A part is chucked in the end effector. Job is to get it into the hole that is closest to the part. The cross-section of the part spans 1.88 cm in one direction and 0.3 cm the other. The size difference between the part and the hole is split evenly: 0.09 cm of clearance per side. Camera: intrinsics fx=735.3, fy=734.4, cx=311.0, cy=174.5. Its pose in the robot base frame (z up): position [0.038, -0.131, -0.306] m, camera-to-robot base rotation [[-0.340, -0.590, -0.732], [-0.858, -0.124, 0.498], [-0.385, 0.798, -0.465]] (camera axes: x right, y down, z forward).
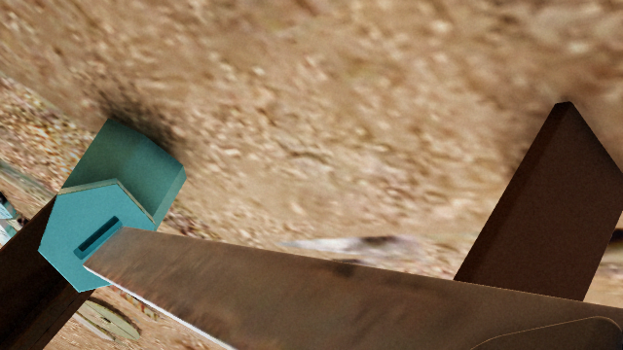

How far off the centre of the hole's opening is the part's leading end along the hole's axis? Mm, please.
Can't tell exactly from nearly end-on: roughly 17 to 47 mm. A side view would help.
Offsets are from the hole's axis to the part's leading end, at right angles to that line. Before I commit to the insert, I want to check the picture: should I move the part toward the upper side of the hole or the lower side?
Move it toward the lower side in the picture.
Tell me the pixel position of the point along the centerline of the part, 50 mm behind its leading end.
[136, 258]
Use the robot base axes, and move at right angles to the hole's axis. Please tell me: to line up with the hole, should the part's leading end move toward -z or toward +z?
+z
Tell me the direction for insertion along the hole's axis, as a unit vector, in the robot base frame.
[-0.56, 0.72, -0.41]
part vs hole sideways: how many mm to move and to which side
3 mm, left
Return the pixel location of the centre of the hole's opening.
[98, 237]
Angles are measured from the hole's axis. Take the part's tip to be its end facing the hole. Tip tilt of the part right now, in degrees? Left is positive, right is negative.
+10°
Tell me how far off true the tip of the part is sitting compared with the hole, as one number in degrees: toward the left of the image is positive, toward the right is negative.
10°
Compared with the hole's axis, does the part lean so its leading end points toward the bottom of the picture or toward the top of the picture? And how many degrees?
Down, 6°
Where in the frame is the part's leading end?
[105, 247]
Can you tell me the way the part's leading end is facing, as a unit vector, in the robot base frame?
[-0.53, 0.81, -0.23]
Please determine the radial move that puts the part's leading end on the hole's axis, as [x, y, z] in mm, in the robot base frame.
[0.4, 1.6, 2.3]
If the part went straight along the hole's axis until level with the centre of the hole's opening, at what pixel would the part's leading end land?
[104, 234]
